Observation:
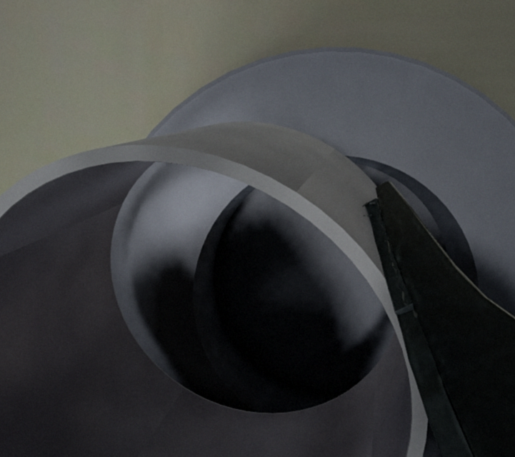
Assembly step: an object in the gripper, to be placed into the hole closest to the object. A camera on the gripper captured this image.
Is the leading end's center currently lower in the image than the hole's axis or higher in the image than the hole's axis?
Higher
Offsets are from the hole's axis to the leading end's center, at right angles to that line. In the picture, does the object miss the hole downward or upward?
It misses upward in the picture.
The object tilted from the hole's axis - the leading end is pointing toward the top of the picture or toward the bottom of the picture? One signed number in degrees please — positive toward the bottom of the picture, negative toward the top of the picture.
-11
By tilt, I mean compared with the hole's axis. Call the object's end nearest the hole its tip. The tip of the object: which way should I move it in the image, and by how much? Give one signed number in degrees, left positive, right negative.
9°
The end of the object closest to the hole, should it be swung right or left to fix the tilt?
It should be swung left.
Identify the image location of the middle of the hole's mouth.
(334, 299)
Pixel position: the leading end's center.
(249, 283)
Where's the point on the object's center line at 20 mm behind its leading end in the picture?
(224, 319)
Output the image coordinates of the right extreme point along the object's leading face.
(412, 294)
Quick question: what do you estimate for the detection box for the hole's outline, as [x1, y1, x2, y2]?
[193, 156, 477, 435]
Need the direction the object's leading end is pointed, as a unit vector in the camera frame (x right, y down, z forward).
[0.17, -0.28, 0.95]
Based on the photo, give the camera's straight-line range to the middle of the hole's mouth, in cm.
14.0 cm
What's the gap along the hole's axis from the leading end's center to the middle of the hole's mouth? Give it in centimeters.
Can't tell exactly when looking along the axis: about 0.50 to 2.00 cm. A look from the side would help.
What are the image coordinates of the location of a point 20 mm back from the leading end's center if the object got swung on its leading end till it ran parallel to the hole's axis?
(238, 302)
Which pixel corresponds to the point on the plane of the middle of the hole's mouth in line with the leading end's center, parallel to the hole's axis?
(256, 273)
